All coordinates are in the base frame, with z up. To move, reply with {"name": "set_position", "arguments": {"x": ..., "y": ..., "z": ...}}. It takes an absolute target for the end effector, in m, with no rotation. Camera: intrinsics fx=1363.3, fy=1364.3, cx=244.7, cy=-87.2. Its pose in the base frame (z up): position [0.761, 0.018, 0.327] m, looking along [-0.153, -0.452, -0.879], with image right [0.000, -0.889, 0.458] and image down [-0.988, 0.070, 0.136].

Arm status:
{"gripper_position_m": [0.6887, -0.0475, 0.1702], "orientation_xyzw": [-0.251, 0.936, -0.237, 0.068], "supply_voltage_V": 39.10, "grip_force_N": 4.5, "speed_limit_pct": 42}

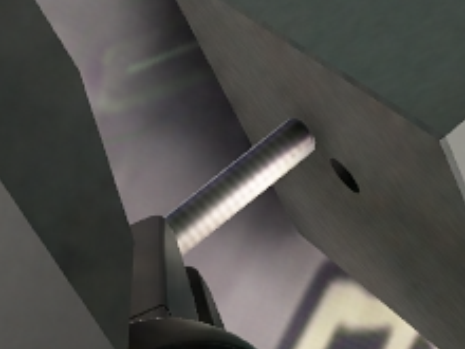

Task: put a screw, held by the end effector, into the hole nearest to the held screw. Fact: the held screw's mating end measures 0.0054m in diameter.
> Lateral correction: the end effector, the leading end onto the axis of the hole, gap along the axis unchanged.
{"name": "set_position", "arguments": {"x": 0.6809, "y": -0.0521, "z": 0.1711}}

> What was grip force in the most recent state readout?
4.5 N
